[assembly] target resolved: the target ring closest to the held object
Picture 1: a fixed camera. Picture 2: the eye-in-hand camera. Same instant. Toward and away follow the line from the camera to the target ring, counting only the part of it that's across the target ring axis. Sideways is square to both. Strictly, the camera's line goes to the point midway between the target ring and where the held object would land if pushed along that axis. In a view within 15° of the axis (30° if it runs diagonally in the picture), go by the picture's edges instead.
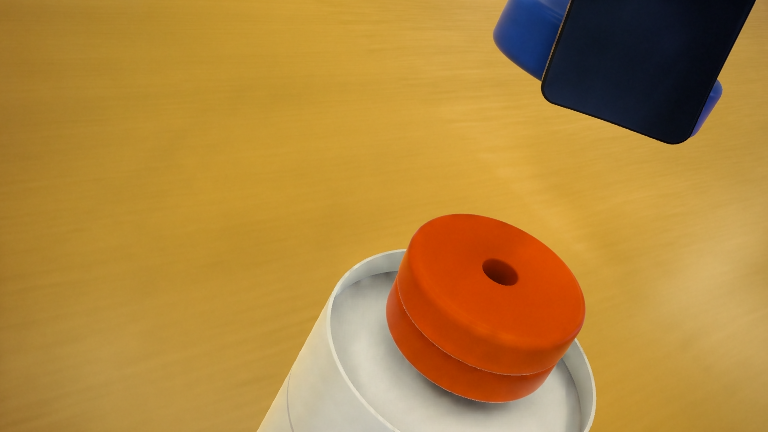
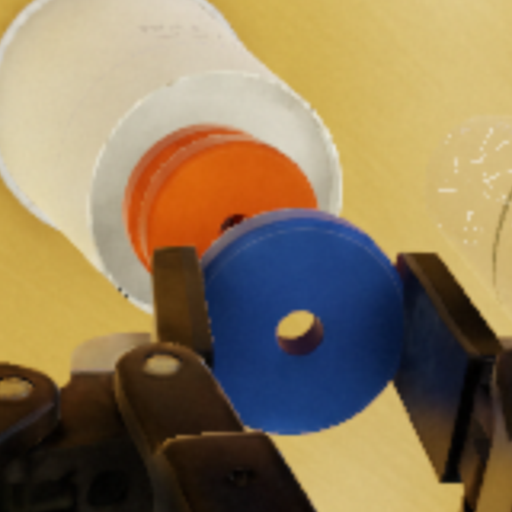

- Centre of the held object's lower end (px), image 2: [290, 313]
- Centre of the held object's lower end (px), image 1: [589, 86]
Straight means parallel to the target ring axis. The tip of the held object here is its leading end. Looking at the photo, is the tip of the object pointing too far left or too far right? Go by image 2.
It's pointing too far right.
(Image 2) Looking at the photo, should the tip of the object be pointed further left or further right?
It should be pointed further left.
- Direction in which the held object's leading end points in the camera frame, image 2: [0.01, -0.31, 0.95]
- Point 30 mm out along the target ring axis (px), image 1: [568, 147]
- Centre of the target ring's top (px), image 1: [500, 271]
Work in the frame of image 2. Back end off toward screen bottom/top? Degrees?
Toward screen top, 3°
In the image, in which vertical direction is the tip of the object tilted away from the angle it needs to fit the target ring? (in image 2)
Down
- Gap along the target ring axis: 40.3 mm
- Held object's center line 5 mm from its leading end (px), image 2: [295, 323]
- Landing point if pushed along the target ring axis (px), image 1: [497, 259]
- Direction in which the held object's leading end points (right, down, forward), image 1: [-0.38, 0.82, 0.42]
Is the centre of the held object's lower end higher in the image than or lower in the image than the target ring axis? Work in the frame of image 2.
Lower
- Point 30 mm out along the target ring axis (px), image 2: [287, 283]
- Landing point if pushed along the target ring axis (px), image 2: [222, 239]
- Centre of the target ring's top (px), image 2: [237, 232]
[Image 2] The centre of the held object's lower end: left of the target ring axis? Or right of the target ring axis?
Left
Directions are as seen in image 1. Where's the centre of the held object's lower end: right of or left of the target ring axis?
Left
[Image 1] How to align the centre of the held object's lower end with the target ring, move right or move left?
Right
